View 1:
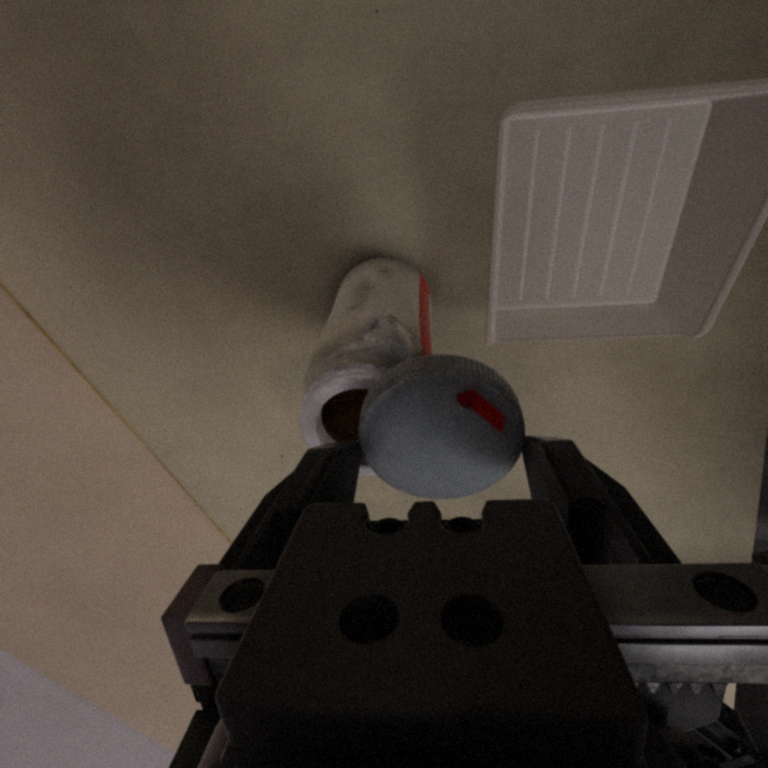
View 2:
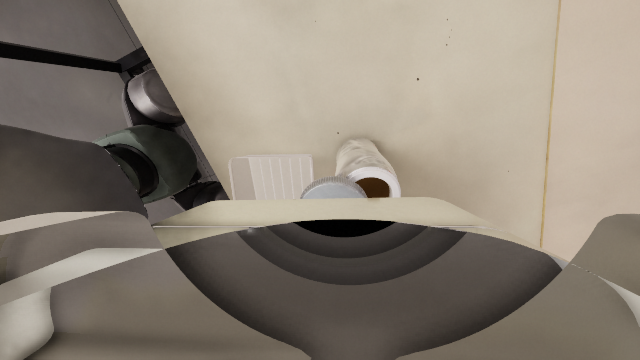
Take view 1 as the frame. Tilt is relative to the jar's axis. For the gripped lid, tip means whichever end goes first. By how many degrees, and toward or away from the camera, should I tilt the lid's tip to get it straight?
3 degrees, toward the camera.
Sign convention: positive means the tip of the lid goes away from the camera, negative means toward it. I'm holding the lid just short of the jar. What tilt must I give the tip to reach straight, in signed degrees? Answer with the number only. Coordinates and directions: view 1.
-3
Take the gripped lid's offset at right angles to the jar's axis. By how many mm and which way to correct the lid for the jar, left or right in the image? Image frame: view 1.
25 mm left
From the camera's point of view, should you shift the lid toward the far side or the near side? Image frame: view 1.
The far side
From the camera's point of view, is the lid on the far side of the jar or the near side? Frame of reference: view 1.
The near side
